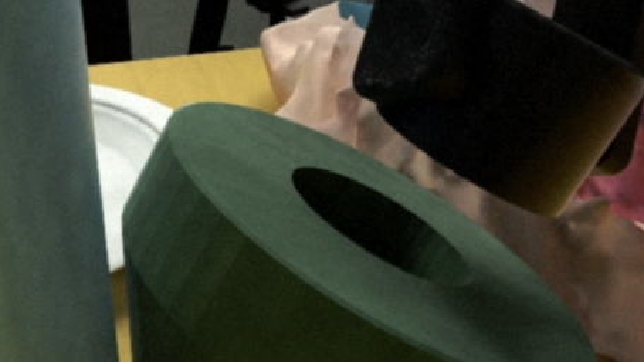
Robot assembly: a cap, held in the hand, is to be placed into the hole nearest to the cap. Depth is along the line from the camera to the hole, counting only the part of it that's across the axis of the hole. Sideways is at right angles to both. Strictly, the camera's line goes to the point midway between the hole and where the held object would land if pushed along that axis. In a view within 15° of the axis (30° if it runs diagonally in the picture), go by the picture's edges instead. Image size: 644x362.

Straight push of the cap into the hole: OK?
Not yet. Move the cap 6.5 mm left. Then push it straight in.
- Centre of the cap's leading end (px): [465, 157]
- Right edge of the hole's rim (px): [471, 279]
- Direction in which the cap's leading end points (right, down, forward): [-0.47, 0.83, 0.31]
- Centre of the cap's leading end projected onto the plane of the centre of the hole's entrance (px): [411, 242]
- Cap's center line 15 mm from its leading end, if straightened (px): [512, 86]
